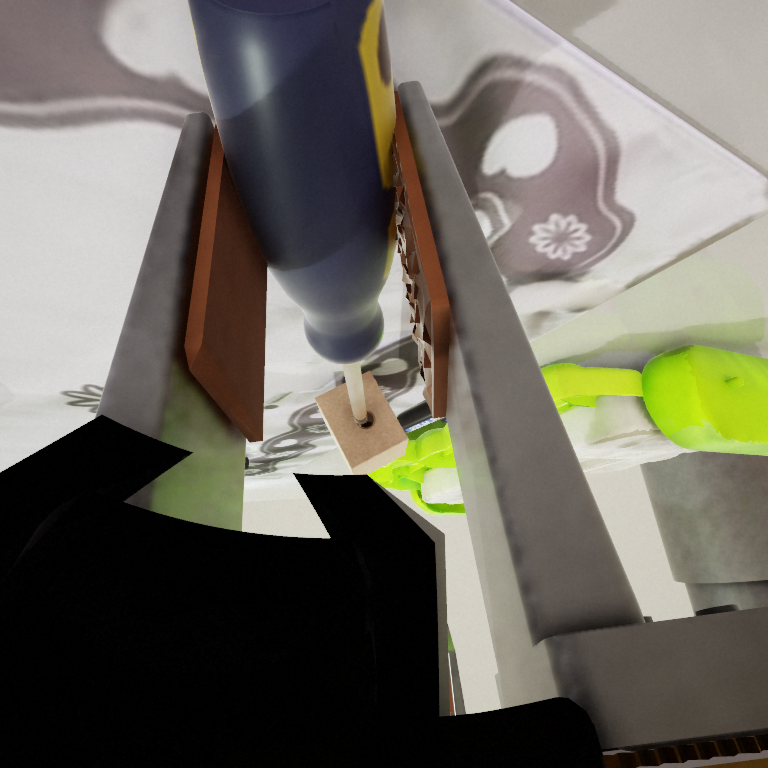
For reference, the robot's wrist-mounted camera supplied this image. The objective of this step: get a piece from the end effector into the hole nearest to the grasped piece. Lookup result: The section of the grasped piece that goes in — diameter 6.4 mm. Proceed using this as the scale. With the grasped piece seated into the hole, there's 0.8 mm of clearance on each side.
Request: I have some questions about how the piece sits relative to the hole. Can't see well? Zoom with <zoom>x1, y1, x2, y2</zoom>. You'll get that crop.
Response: <zoom>310, 370, 410, 470</zoom>
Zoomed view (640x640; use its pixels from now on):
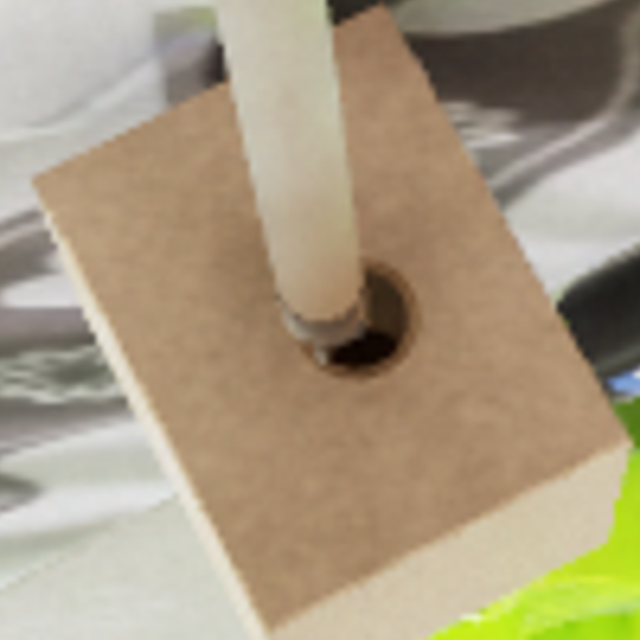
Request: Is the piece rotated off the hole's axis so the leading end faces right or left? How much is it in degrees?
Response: 1 deg right
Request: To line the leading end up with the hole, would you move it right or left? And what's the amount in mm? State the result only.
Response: 2 mm right
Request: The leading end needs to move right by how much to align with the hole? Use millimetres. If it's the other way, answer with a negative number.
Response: +2
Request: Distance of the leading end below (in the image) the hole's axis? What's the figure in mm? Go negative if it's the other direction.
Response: +2
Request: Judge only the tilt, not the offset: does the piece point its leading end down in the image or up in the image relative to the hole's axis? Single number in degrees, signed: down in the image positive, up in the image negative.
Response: 0
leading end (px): [330, 340]
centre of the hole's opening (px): [357, 318]
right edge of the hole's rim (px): [409, 318]
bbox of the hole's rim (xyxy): [305, 269, 408, 368]
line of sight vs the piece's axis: 15 deg
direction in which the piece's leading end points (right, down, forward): [0.00, 0.33, 0.95]
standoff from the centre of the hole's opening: 1 mm
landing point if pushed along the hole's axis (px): [330, 343]
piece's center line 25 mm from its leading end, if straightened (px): [318, 250]
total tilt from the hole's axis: 1 deg
